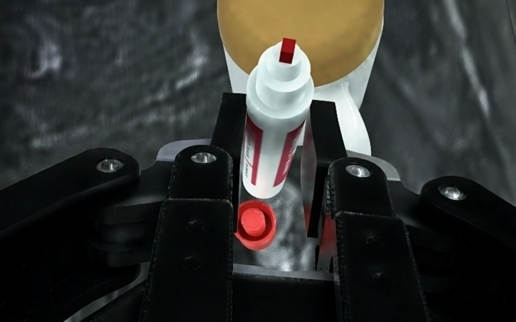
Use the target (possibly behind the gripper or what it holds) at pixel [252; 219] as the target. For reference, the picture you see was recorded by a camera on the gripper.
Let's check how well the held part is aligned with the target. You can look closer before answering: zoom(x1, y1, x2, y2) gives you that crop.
zoom(180, 120, 330, 270)
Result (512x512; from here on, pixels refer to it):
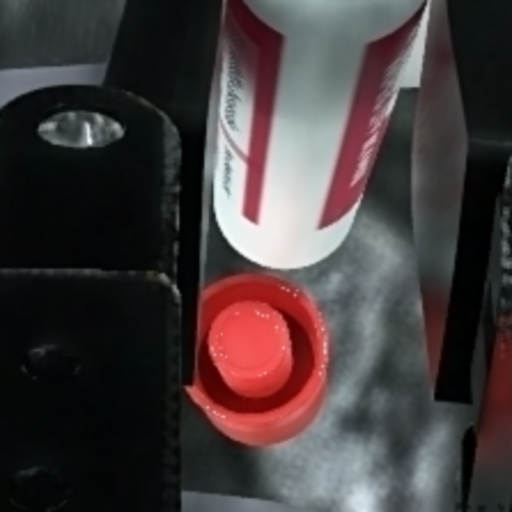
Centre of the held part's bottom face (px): (284, 201)
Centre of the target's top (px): (248, 339)
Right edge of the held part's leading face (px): (355, 201)
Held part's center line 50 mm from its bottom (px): (309, 69)
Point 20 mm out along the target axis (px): (235, 301)
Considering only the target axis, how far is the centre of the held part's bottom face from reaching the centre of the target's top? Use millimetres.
Can't tell exactly when looking along the axis: roughly 0 to 23 mm. A look from the side would settle it.
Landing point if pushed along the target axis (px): (286, 210)
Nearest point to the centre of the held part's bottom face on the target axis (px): (245, 332)
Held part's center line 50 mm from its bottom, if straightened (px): (257, 55)
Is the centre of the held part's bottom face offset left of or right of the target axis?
Right
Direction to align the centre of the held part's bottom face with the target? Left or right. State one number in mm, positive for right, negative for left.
-4.6
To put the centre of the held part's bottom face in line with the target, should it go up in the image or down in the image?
Down
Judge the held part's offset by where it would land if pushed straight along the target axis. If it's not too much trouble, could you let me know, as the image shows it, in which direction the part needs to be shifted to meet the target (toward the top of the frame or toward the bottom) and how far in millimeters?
Toward the bottom of the frame, 15.8 mm
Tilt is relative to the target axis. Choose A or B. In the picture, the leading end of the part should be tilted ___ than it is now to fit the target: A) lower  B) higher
A
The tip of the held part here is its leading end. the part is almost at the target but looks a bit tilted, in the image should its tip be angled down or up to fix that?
its tip should be angled down.
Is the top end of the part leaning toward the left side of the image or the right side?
Right side
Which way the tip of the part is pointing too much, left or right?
It points too much to the left.
